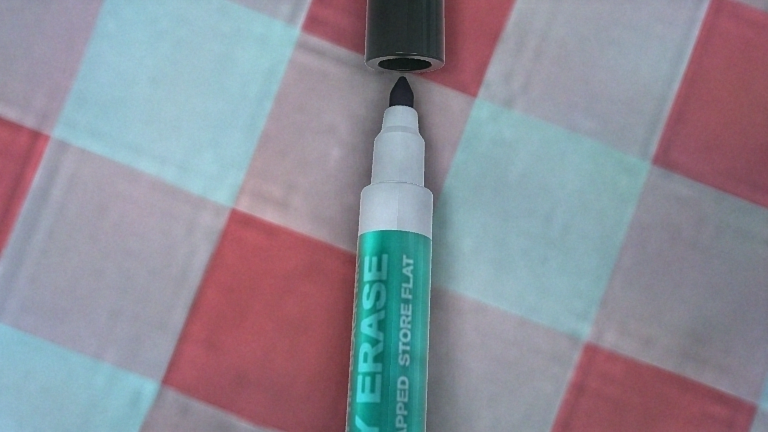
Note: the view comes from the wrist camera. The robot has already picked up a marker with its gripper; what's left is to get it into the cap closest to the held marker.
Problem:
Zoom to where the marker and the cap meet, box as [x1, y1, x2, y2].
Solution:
[320, 30, 480, 190]
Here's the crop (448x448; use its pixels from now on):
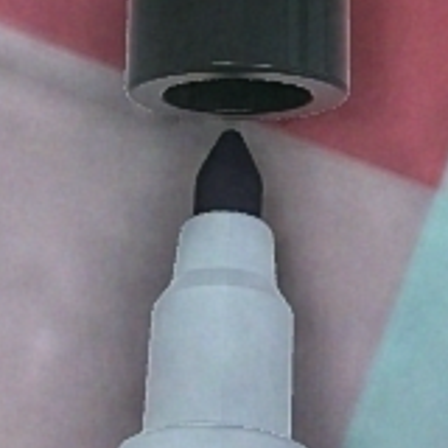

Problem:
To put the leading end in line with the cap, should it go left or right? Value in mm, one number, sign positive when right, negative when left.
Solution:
0

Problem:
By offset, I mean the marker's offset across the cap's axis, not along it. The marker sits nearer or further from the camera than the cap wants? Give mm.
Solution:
Further, 7 mm.

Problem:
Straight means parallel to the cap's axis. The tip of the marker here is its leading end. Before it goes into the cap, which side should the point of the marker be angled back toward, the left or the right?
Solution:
It should be angled back toward the left.

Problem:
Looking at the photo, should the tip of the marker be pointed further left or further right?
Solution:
It should be pointed further left.

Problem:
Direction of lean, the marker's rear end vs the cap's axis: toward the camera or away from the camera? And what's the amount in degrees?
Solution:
toward, 15.8°

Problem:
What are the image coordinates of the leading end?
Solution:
[231, 132]

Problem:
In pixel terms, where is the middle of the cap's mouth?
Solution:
[237, 96]

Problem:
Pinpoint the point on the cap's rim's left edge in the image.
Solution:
[161, 96]

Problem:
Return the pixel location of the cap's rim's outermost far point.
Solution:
[236, 113]

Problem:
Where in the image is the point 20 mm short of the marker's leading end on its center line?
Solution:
[219, 376]

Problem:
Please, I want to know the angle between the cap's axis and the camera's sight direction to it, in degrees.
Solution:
77.0°

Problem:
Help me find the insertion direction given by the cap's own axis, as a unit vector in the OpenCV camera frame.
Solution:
[0.02, -1.00, 0.03]

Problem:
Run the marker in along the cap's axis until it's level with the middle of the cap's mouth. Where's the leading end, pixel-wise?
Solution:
[231, 118]

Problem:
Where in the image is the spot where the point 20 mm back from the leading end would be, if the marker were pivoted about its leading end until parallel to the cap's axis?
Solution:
[227, 393]
